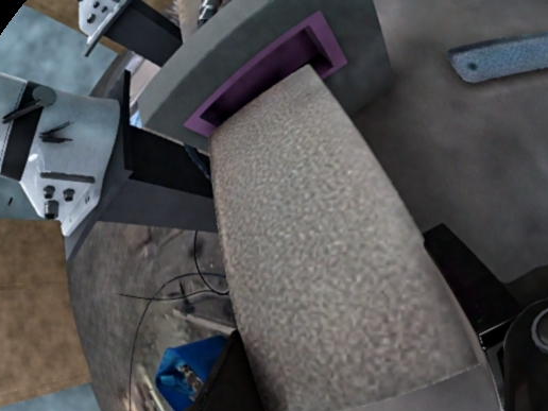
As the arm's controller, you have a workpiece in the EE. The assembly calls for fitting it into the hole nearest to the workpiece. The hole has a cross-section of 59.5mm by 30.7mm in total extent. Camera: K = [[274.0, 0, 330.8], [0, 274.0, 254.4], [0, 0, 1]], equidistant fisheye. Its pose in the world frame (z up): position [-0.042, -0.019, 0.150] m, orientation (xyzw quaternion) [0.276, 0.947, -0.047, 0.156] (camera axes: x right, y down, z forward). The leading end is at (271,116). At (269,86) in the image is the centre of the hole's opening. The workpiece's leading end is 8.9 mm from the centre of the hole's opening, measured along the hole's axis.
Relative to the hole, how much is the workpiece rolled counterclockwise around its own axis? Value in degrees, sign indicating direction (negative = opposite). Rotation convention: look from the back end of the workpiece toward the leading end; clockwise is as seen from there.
-1.3

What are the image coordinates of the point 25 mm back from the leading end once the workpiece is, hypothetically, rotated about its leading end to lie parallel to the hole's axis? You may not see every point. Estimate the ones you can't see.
(296,153)

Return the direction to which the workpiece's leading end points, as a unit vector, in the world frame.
[-0.11, -0.96, -0.27]

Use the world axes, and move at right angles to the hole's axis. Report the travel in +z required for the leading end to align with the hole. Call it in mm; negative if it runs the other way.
7.4

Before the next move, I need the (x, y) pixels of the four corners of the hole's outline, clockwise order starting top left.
(198,117), (309,24), (334,66), (240,140)

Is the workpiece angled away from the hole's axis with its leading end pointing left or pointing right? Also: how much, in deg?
8.8 deg right

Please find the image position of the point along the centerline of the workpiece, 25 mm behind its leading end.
(282,150)

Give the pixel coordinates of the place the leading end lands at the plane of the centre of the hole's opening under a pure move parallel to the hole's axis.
(264,105)

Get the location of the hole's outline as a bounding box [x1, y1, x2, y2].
[198, 24, 334, 140]

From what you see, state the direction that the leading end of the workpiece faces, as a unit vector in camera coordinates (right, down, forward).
[-0.31, -0.87, 0.39]

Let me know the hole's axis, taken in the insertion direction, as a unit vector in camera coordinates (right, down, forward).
[-0.51, -0.84, 0.17]

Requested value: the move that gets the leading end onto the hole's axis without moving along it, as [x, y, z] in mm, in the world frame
[-8.0, 0.0, 7.4]

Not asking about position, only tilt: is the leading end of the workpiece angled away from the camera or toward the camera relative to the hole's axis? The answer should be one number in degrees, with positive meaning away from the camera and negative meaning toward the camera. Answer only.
14.6

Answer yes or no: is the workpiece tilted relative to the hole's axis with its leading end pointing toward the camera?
No

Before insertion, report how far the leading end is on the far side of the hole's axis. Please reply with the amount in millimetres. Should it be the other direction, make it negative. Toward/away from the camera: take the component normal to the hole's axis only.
8.5

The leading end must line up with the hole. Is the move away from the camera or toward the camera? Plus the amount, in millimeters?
8.5 mm toward
